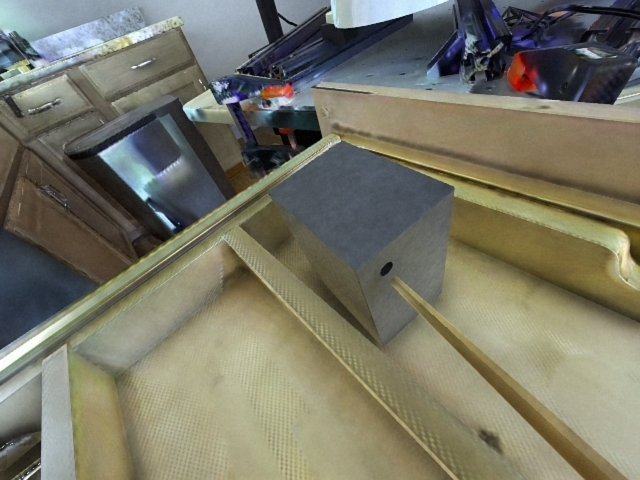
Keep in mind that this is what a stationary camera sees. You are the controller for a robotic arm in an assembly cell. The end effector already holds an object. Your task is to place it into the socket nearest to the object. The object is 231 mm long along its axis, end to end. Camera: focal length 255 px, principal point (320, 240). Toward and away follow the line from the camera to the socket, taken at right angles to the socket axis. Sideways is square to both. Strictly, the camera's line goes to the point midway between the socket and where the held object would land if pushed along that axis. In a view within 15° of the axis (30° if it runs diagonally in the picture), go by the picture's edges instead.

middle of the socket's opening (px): (386, 268)
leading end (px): (393, 280)
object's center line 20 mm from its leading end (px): (450, 333)
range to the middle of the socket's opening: 8.2 cm
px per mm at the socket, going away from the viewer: 1.4
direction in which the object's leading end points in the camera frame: [-0.51, -0.56, 0.65]
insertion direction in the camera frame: [-0.56, -0.51, 0.65]
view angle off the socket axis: 64°
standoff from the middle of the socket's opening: 4 mm
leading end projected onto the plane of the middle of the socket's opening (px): (382, 271)
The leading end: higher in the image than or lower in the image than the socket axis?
lower
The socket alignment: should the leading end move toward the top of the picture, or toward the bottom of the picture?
up
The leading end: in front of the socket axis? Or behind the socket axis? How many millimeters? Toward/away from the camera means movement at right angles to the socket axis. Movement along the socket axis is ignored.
1 mm in front
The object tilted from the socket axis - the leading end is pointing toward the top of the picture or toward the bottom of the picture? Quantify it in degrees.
4° up
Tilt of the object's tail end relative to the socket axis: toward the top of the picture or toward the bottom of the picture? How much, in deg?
4° down
